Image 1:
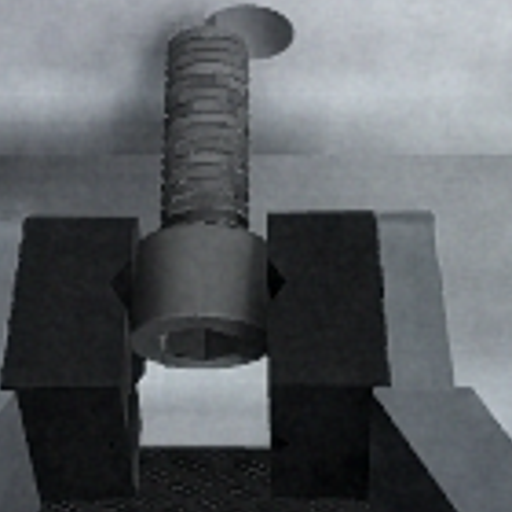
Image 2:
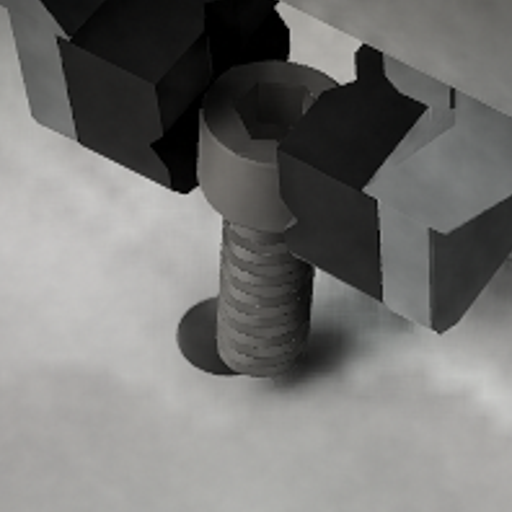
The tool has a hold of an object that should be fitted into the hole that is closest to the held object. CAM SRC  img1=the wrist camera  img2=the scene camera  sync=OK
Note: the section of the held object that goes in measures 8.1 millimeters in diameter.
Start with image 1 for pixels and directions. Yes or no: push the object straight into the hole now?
No. Swing the object's rear end 6° to the near side, pivoting on its leading end. Shift the object 4 mm right. Then guide it straight in.
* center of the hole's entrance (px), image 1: (247, 34)
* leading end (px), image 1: (208, 48)
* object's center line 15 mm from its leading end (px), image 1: (205, 194)
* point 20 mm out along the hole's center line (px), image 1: (244, 220)
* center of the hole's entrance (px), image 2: (228, 334)
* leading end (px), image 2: (261, 343)
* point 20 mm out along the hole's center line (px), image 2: (227, 190)
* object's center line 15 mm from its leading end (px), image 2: (270, 225)
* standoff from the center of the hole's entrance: 2 mm
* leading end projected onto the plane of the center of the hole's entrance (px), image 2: (261, 356)
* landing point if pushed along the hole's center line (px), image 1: (209, 32)

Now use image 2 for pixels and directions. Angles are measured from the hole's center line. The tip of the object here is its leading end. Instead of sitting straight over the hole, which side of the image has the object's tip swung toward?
Left

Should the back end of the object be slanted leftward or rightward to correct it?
It should be slanted leftward.
